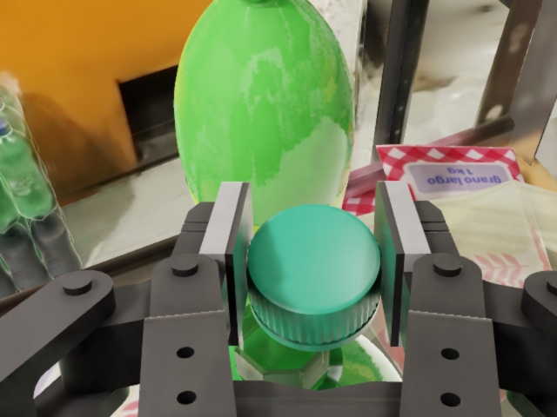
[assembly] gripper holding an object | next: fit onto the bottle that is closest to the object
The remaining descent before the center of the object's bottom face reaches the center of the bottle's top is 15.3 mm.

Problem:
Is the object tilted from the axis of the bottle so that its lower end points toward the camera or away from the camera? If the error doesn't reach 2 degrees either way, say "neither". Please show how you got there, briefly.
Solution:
Lower end at [314, 292]
10 mm back along its center line: [313, 269]
If it were straight, that would be at [314, 268]
The difference has a component of 1.7 px toward the camera
At about 3.54 px/mm, that's 1.7 / 3.54 = 0.5 mm
Its upper end leans asin(0.5 / 10) = 3° that way, so its lower end points away from the camera
Final answer: away

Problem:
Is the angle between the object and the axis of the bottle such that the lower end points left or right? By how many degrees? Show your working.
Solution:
Lower end at [314, 292]
10 mm back along its center line: [313, 269]
If it were straight, that would be at [314, 268]
The difference has a component of 1.0 px left
At about 4.34 px/mm, that's 1.0 / 4.34 = 0.2 mm
Its upper end leans asin(0.2 / 10) = 1° that way, so its lower end points right
Final answer: 1 degree right

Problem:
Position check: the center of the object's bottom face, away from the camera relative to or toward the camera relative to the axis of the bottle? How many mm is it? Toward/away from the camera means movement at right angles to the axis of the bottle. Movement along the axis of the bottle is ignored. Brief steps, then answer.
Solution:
Lower end at [314, 292], bottle at [281, 331]
Gap along the axis ≈ 15.3 mm
Pushed straight on, it lands at [313, 325]
Its miss has a component of 6.0 px away from the camera
Scale that way ≈ 3.37 px/mm
Offset = 6.0 / 3.37 = 1.8 mm
Final answer: 1.8 mm away

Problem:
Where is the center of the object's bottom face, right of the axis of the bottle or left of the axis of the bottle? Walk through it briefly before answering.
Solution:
Lower end at [314, 292], bottle at [281, 331]
Gap along the axis ≈ 15.3 mm
Pushed straight on, it lands at [313, 325]
Its miss has a component of 32.1 px right
Scale that way ≈ 3.86 px/mm
Offset = 32.1 / 3.86 = 8.3 mm
Final answer: right

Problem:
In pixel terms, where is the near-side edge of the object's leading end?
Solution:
[315, 351]

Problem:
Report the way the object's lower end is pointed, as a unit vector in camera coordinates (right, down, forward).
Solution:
[0.05, 0.62, 0.79]

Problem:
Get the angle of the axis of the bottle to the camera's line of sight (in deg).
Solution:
30
